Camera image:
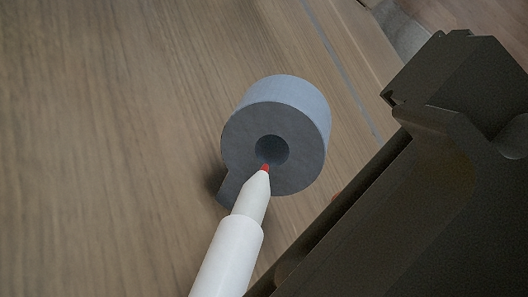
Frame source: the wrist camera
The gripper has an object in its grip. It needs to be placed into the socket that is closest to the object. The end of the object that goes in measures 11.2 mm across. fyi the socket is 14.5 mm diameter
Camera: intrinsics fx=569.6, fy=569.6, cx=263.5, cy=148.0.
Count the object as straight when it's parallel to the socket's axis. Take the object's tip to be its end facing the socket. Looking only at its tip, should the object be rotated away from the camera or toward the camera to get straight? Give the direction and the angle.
Away from the camera, 11°
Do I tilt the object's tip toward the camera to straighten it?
No.
